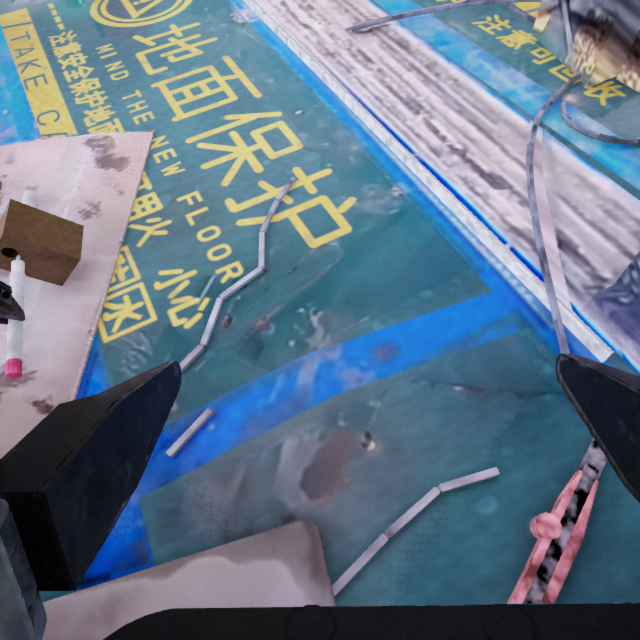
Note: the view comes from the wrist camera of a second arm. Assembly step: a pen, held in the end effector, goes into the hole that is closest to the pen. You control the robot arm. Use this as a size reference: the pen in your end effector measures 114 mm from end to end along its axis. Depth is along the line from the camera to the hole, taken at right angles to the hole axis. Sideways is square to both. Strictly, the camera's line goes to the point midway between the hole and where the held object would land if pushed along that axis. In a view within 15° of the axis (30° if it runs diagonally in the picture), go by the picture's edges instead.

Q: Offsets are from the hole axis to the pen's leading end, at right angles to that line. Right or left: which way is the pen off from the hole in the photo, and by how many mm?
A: Right, 6.4 mm

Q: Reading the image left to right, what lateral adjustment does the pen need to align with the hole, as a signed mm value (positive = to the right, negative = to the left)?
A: -6.4 mm

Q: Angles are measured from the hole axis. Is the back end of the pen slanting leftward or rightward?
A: It slants rightward.

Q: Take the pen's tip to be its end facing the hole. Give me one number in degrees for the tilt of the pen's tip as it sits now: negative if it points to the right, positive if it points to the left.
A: +5°

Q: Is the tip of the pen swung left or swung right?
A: It's swung left.
